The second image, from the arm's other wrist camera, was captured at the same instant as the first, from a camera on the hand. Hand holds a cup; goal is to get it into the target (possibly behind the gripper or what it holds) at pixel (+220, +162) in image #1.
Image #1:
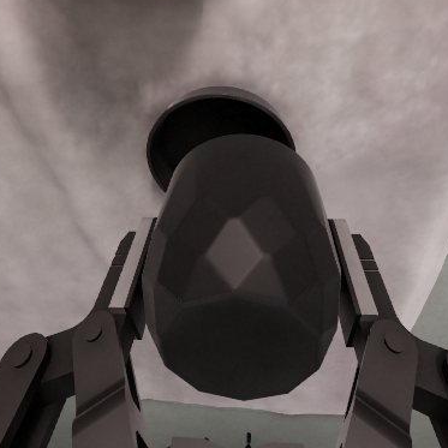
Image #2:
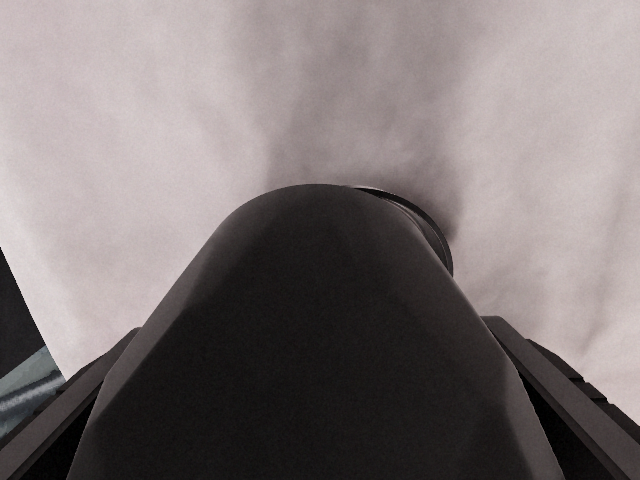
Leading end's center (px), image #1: [243, 200]
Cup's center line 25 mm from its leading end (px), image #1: [242, 239]
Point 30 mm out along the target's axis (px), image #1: [214, 202]
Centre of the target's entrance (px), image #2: [350, 289]
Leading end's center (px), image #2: [317, 297]
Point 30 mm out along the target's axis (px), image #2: [360, 345]
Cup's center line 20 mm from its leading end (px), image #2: [316, 349]
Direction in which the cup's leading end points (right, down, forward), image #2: [0.01, -0.47, 0.88]
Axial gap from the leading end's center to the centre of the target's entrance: 18.6 mm
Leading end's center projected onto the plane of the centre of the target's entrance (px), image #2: [318, 269]
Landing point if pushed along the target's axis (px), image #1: [243, 176]
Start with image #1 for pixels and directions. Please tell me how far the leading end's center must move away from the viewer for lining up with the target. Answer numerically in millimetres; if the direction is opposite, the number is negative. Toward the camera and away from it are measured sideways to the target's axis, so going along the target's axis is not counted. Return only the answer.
-8.4
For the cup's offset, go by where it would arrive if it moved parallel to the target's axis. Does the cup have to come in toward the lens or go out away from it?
in
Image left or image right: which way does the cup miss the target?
Image right
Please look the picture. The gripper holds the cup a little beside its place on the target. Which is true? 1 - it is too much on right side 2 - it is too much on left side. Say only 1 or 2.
1
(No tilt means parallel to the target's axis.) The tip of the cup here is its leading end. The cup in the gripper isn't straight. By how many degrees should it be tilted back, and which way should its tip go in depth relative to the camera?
6°, tip toward the camera
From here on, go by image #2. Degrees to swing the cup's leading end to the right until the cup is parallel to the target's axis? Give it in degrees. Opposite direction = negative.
-1
